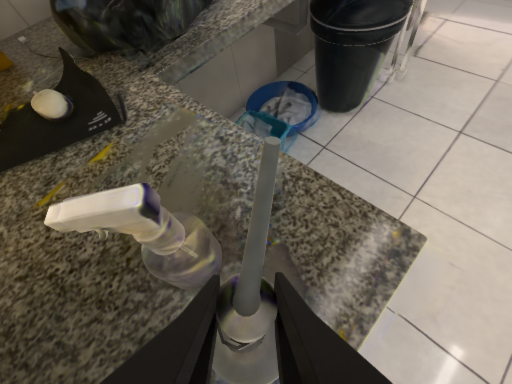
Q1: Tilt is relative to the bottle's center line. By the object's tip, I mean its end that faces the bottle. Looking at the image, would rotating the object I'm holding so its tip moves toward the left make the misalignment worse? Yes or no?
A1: Yes
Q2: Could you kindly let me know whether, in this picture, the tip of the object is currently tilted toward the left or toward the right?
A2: The tip is tilted toward the left.
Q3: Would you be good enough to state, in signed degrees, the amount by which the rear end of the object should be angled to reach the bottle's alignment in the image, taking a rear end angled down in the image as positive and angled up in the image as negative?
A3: +3°
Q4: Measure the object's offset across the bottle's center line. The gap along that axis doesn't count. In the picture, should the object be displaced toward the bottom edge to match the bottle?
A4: Yes
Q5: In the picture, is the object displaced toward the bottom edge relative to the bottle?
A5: No
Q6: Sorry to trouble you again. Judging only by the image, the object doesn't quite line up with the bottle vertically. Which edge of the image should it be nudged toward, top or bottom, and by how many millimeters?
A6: Bottom, 5.2 mm
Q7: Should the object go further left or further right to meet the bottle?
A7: left
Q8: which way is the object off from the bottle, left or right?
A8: right
